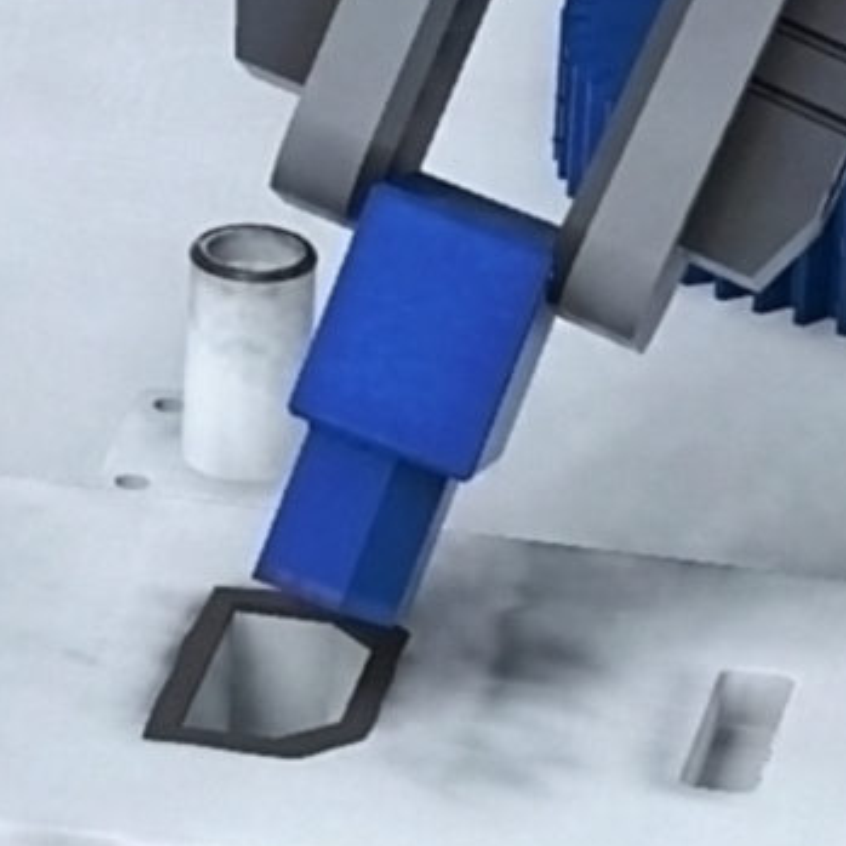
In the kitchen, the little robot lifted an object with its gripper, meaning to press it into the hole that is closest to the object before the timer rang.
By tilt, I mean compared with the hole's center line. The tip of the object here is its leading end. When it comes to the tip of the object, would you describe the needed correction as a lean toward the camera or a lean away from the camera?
Away
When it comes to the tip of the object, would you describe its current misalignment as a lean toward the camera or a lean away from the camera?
Toward
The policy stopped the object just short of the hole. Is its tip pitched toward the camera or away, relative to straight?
Its tip is pitched toward the camera.
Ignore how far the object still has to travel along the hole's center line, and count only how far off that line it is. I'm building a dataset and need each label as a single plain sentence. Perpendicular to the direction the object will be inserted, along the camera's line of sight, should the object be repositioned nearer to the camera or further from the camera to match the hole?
It should be repositioned further from the camera.
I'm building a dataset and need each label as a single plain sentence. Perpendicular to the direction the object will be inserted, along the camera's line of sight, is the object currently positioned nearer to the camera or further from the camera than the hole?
It is positioned nearer to the camera.
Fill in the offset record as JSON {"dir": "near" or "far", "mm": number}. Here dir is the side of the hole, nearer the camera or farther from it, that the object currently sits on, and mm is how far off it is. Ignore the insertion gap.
{"dir": "near", "mm": 3.4}
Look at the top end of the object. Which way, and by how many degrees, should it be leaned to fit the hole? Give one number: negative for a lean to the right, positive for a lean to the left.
+18°
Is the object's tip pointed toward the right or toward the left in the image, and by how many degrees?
Toward the left, 18°
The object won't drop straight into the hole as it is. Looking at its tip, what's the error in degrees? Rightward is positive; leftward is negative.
-18°
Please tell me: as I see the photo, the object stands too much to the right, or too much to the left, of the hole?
Too much to the right
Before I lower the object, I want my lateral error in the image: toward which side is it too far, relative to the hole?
The right.
